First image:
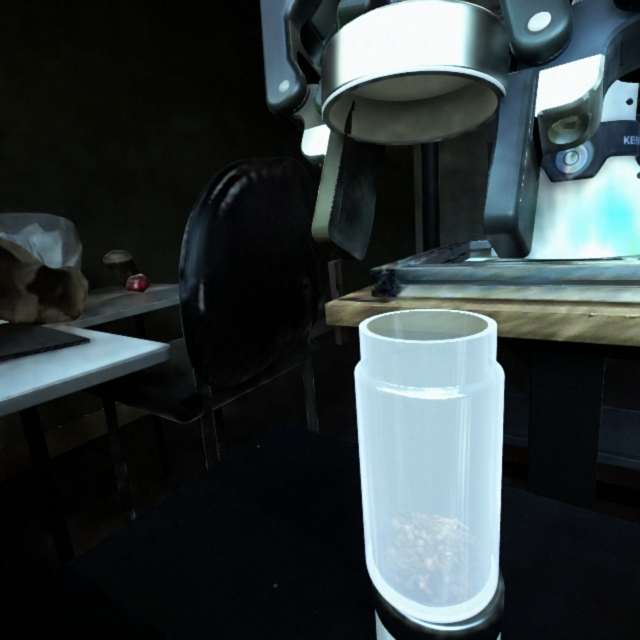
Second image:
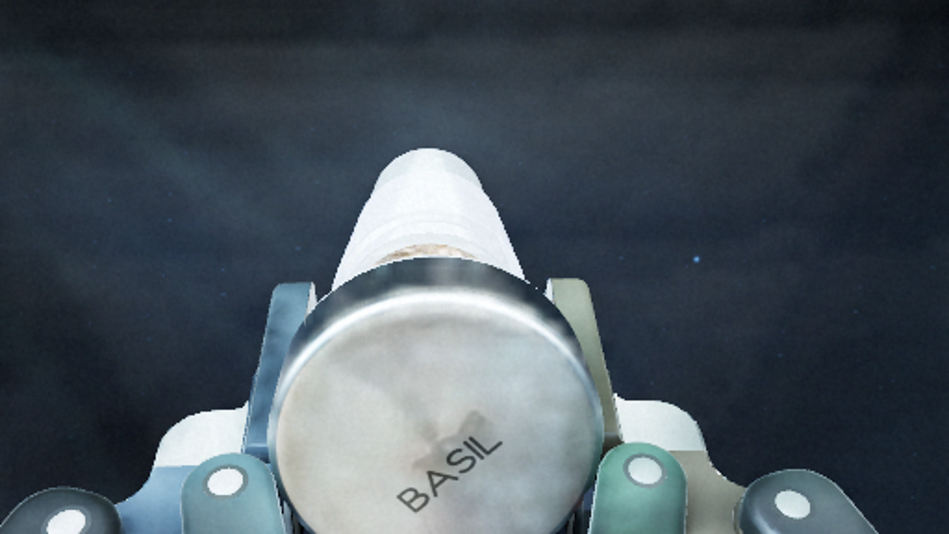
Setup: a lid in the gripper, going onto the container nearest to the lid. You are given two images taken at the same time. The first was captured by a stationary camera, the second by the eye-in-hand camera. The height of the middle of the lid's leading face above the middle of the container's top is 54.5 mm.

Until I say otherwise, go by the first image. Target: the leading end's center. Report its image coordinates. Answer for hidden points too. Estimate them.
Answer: (409, 116)

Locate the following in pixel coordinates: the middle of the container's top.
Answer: (425, 323)

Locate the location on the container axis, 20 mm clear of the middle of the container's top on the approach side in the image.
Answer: (423, 253)

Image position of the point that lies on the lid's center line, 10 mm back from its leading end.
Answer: (410, 73)

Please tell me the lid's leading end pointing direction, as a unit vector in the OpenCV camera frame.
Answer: [0.00, 1.00, 0.09]

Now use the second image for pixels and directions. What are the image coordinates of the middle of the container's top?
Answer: (430, 326)

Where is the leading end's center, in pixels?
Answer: (435, 395)

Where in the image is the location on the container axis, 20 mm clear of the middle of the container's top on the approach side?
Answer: (431, 358)

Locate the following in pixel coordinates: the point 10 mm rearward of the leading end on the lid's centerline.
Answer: (437, 434)

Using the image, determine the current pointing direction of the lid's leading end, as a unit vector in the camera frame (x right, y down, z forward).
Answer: [-0.06, -0.38, 0.92]

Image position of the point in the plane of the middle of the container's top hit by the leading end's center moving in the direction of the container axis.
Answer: (432, 295)

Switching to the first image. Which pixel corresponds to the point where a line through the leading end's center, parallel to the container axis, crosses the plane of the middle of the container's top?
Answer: (415, 328)

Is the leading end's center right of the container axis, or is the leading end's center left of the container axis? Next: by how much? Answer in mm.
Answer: 3 mm left

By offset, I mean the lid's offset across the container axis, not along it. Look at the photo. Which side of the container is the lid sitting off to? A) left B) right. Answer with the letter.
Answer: A

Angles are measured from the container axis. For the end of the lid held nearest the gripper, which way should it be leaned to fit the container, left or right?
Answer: left

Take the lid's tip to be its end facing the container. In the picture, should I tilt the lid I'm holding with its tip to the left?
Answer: No

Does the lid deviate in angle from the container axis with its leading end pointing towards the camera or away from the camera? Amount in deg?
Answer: 9° towards

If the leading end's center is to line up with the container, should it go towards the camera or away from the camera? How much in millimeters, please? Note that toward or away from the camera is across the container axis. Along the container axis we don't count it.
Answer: 6 mm away

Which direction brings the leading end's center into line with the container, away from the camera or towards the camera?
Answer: away

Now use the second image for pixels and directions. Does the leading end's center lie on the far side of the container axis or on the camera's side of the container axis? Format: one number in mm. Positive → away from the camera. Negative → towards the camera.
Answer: -6
